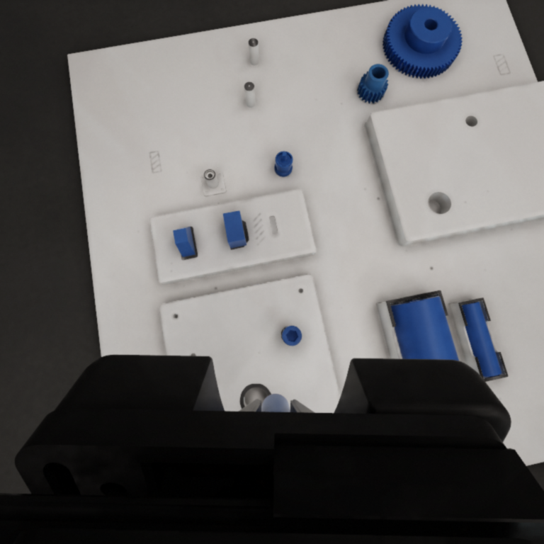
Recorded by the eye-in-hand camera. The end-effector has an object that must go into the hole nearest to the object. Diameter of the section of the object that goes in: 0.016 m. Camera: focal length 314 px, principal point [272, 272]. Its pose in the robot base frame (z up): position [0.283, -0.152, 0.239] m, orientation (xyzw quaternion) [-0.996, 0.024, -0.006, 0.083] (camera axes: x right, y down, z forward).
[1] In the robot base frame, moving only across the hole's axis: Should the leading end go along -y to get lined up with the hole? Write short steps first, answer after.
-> Move right ≈ -12.4 mm, along [1.00, -0.05, 0.00]
Move toward the bottom of the picture ≈ 3.3 mm, along [-0.05, -1.00, 0.00]
y: -12.4 × -0.05 + 3.3 × -1.0 = -2.7 mm
=> Yes
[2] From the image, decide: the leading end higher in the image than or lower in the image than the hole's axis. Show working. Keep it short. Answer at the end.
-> Leading end at [275, 408], hole at [256, 400]
Gap along the axis ≈ 33.0 mm
Pushed straight in, it lands at [274, 395]
Its miss has a component of 5.1 px toward the top of the picture
Scale that way ≈ 1.56 px/mm
Offset = 5.1 / 1.56 = 3.3 mm
=> Higher
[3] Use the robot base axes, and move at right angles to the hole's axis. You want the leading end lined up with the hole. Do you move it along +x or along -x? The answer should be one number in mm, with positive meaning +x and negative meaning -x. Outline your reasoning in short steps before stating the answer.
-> Move right ≈ -12.4 mm, along [1.00, -0.05, 0.00]
Move toward the bottom of the picture ≈ 3.3 mm, along [-0.05, -1.00, 0.00]
x: -12.4 × 1.0 + 3.3 × -0.05 = -12.6 mm
=> -12.6
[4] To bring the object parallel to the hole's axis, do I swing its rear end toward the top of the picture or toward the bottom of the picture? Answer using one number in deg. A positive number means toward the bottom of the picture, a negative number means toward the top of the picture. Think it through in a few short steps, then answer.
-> Leading end at [275, 408]
10 mm back along its center line: [275, 412]
If it were straight, that would be at [275, 412]
The difference has a component of 0.4 px toward the top of the picture
At about 1.96 px/mm, that's 0.4 / 1.96 = 0.2 mm
Its rear end leans asin(0.2 / 10) = 1° that way, so its leading end points toward the bottom of the picture
=> +1
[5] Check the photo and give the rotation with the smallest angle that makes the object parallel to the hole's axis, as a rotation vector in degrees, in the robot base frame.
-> [1, 1, 0]
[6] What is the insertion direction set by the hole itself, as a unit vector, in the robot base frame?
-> [0.00, 0.00, -1.00]
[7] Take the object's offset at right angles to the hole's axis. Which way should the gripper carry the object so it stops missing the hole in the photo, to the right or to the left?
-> It should carry it to the left.
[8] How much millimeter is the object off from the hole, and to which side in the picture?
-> 12.4 mm to the right
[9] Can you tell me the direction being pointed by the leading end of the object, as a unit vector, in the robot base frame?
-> [0.01, -0.02, -1.00]
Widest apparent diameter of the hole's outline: 27 px
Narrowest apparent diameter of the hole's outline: 25 px
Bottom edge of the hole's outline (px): [256, 414]
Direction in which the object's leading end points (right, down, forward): [0.00, 0.19, 0.98]
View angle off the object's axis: 13°
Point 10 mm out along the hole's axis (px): [255, 404]
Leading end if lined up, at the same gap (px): [253, 414]
